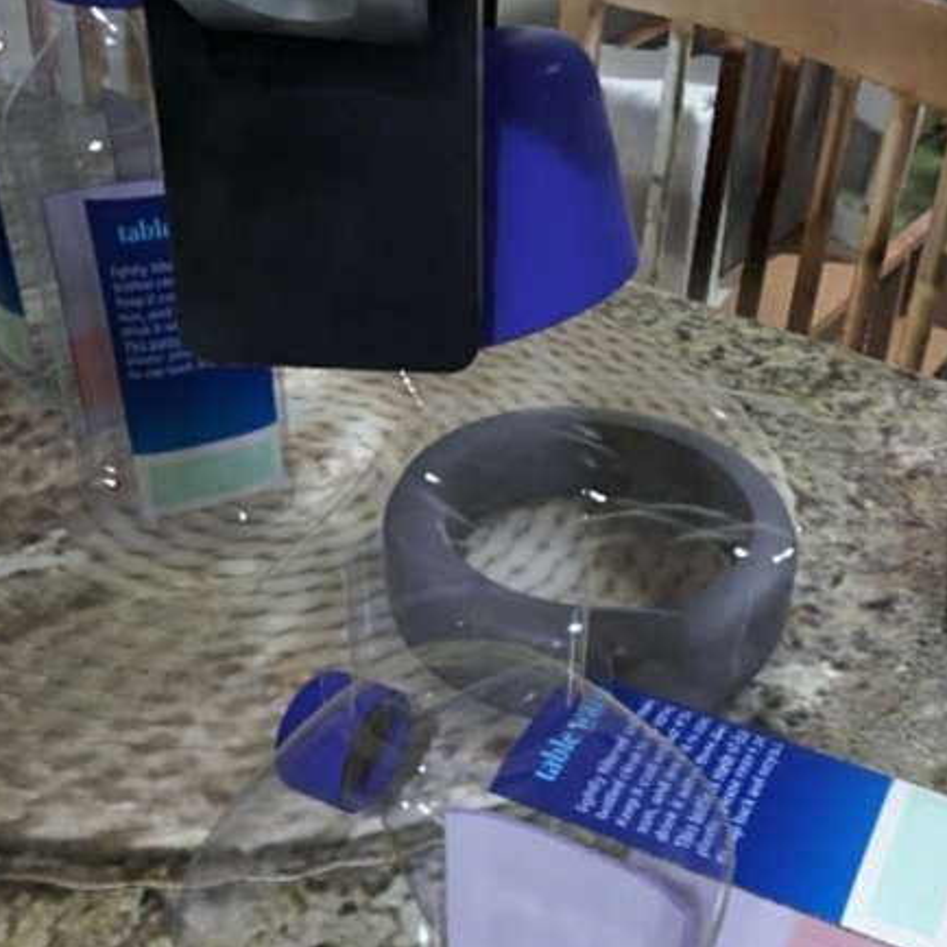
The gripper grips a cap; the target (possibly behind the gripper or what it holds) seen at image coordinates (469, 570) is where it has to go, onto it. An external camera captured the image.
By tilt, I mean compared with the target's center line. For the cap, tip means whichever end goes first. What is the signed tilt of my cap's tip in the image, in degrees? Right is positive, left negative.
15°

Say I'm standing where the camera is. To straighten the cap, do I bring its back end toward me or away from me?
Toward

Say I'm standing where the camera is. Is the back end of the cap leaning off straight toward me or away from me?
Away

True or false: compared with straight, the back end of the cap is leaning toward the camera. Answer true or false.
false

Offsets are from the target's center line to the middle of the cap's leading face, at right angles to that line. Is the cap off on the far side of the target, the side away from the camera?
No
